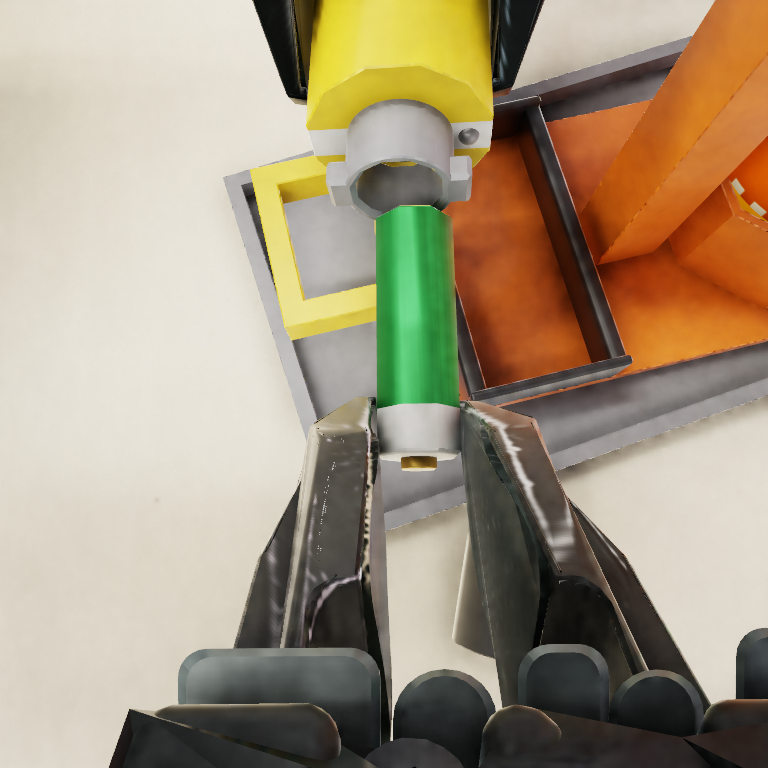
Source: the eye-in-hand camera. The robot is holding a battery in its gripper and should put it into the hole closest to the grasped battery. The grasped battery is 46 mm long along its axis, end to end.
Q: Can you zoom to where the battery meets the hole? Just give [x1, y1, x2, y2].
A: [220, 60, 660, 500]
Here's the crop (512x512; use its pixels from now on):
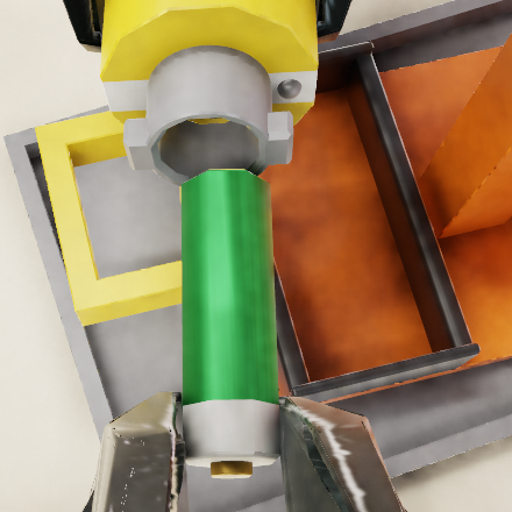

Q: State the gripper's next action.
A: Swing the battery's back end 5° towards the camera, pivoting on its leading end. Shift the battery 2.6 mm left and 4.7 mm towards the camera. Then guide it straight in.
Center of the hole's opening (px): [208, 155]
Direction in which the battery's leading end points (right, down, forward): [-0.01, -0.97, 0.23]
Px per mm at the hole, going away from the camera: 3.9
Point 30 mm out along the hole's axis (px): [206, 334]
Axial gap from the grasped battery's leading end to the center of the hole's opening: 3.0 mm
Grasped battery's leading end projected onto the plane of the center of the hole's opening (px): [224, 172]
